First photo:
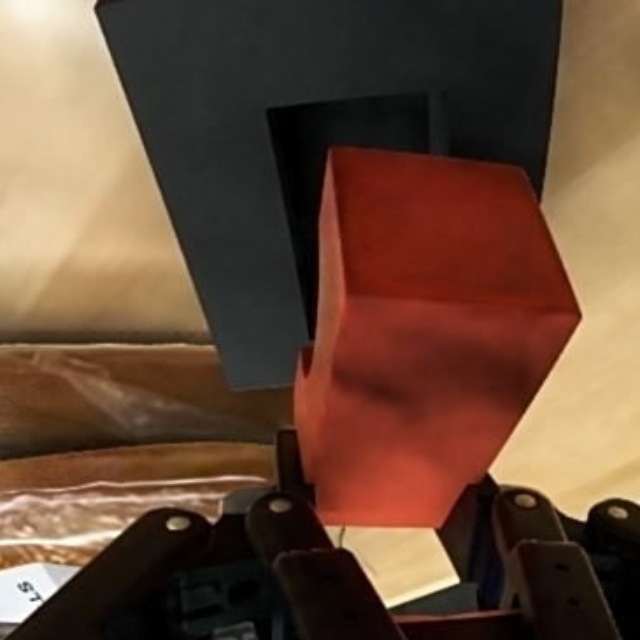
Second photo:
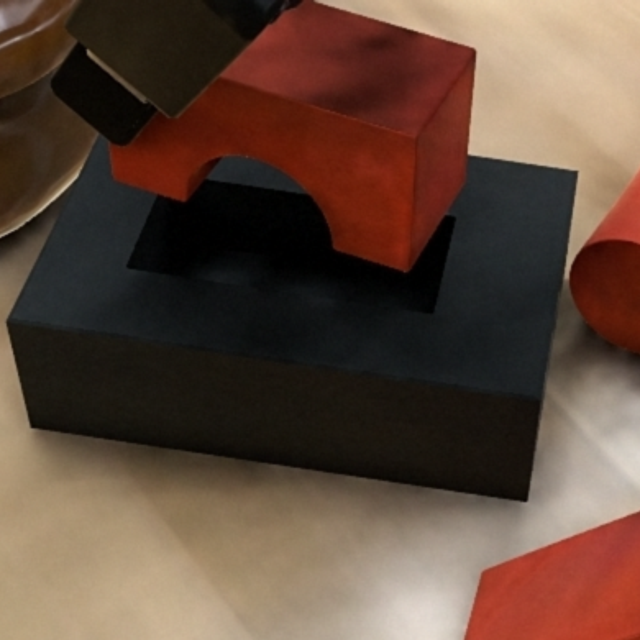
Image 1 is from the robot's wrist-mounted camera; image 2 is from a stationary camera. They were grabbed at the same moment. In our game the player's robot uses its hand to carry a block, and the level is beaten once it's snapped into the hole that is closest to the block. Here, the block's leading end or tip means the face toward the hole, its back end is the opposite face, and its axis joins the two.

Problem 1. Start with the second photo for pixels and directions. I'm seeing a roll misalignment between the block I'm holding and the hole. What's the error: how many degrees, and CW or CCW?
12° CW

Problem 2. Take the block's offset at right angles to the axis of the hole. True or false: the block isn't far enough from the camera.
True

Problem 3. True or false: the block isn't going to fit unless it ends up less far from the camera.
False
